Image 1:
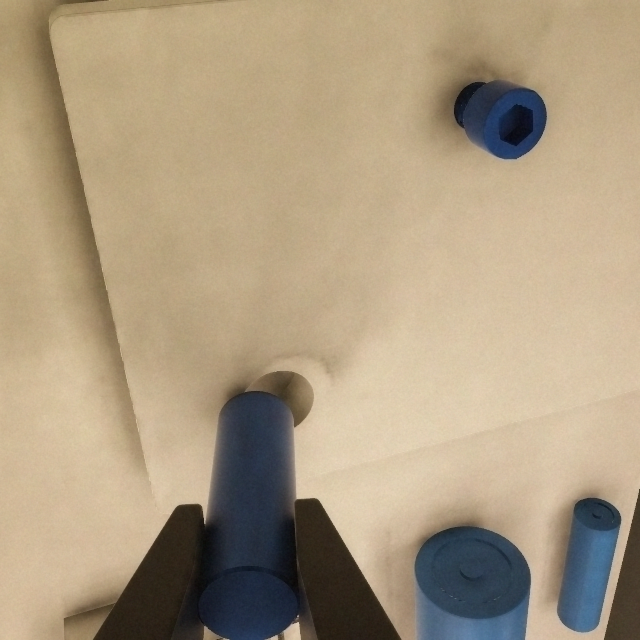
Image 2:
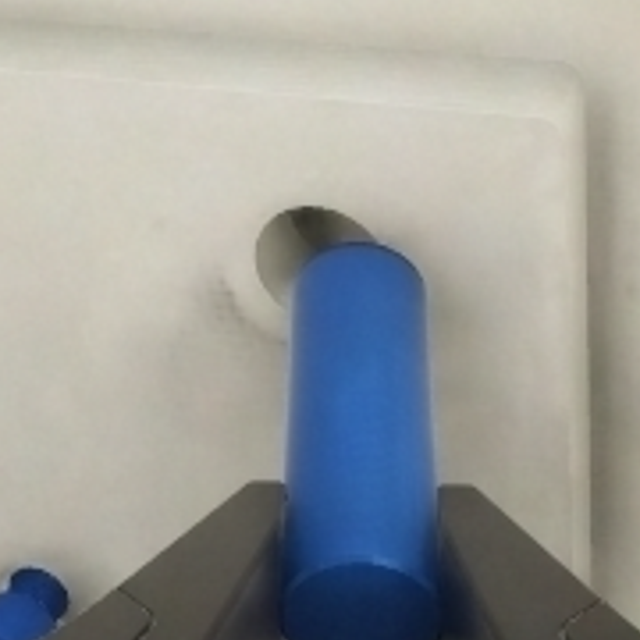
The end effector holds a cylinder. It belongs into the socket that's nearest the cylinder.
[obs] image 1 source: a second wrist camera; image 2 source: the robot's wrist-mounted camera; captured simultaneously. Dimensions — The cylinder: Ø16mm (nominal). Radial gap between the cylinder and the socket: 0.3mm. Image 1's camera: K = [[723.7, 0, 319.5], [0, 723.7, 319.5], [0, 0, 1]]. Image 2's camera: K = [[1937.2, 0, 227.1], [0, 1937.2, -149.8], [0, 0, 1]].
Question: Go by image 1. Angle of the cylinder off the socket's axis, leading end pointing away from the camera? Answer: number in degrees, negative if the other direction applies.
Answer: +8
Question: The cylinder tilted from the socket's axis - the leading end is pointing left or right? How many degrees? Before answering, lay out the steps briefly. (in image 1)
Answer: Leading end at (256, 421)
30 mm back along its center line: (251, 519)
If it were straight, that would be at (296, 520)
The difference has a component of 40.2 px left
At about 5.73 px/mm, that's 40.2 / 5.73 = 7.0 mm
Its tail end leans asin(7.0 / 30) = 13° that way, so its leading end points right
Answer: right, 13 degrees
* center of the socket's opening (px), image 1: (277, 403)
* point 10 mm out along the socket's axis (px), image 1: (289, 431)
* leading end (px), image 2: (358, 294)
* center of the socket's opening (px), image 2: (320, 268)
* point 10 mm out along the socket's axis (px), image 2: (297, 315)
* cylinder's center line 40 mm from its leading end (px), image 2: (360, 548)
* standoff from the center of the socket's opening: 4.3 mm
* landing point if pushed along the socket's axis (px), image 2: (367, 274)
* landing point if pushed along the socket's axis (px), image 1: (251, 409)
